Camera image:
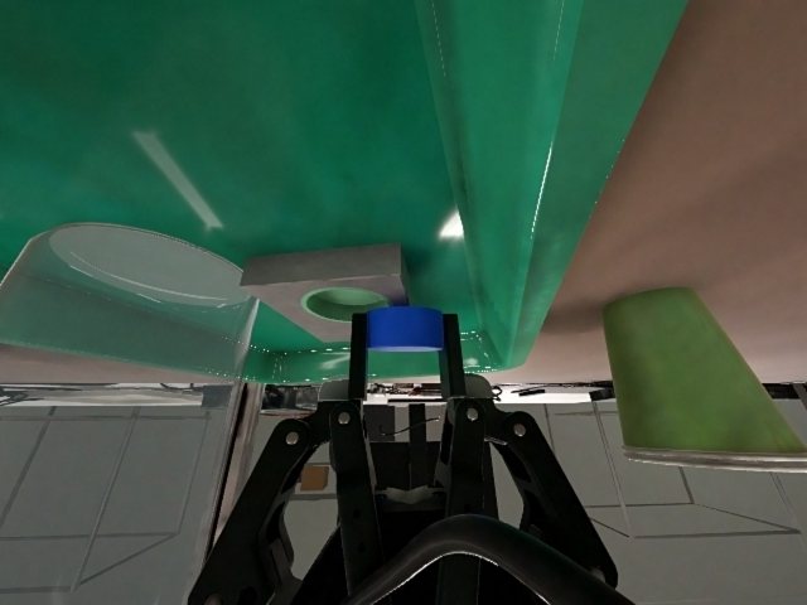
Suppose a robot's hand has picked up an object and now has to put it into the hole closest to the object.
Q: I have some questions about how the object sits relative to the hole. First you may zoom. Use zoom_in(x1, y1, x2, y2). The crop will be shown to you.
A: zoom_in(230, 110, 610, 490)
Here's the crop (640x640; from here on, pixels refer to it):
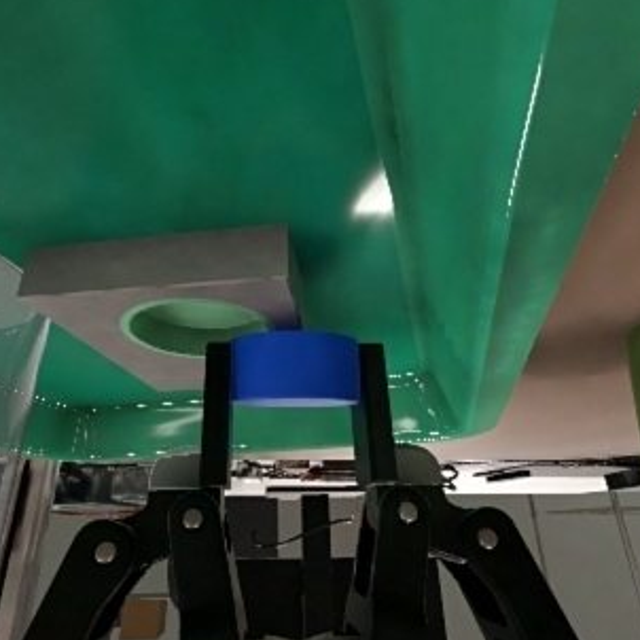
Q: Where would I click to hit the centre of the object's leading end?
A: (293, 344)
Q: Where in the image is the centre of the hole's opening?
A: (200, 332)
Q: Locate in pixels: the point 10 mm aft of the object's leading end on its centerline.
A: (293, 378)
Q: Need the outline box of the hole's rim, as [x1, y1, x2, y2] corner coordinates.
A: [128, 302, 268, 356]
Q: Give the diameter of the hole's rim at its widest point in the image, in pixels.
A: 140
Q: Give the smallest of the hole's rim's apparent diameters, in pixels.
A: 53
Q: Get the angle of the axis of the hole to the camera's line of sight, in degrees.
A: 68
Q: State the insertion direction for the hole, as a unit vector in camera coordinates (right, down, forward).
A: [-0.01, -0.91, 0.40]
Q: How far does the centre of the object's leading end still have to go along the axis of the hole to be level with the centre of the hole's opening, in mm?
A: 5.1 mm
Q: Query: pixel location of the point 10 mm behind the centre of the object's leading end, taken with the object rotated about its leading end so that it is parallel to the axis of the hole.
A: (294, 377)
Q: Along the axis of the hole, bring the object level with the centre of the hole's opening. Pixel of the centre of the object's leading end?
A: (293, 328)
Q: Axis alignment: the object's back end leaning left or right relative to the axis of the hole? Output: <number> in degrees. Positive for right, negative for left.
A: 0
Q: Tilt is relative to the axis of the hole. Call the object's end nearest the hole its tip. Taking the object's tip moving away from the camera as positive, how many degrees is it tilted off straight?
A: -10°
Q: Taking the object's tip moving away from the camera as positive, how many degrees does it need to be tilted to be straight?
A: 10°
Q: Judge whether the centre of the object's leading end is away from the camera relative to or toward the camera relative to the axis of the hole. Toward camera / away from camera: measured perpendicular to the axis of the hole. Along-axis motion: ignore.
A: Toward
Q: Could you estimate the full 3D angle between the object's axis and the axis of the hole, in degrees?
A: 10
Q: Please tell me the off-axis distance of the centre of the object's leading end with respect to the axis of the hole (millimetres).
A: 28.3
